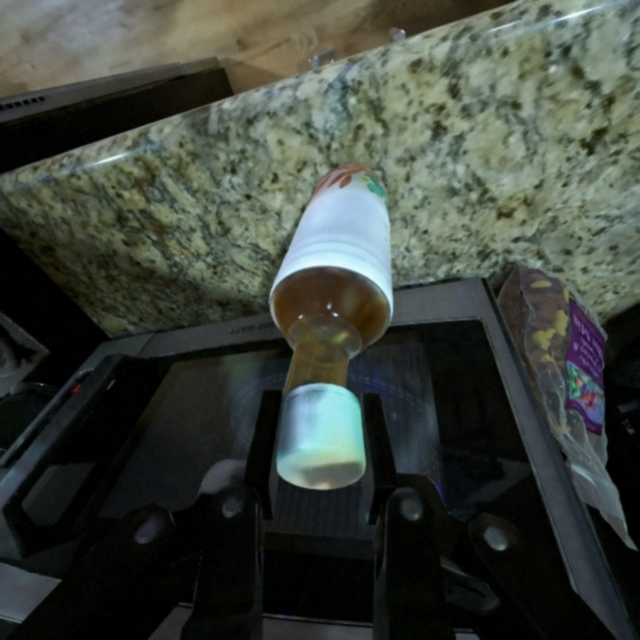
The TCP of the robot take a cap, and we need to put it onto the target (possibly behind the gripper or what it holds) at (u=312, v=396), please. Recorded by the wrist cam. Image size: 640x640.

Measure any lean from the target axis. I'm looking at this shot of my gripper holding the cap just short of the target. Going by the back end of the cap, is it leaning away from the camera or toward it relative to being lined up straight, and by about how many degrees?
Toward the camera, 5°
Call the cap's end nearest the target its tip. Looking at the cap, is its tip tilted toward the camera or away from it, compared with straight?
away
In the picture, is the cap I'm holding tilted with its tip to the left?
Yes
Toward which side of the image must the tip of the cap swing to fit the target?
Right
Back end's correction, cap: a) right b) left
b
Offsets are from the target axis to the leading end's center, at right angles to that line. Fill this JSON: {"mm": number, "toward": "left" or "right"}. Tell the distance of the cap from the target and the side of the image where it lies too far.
{"mm": 4.1, "toward": "right"}
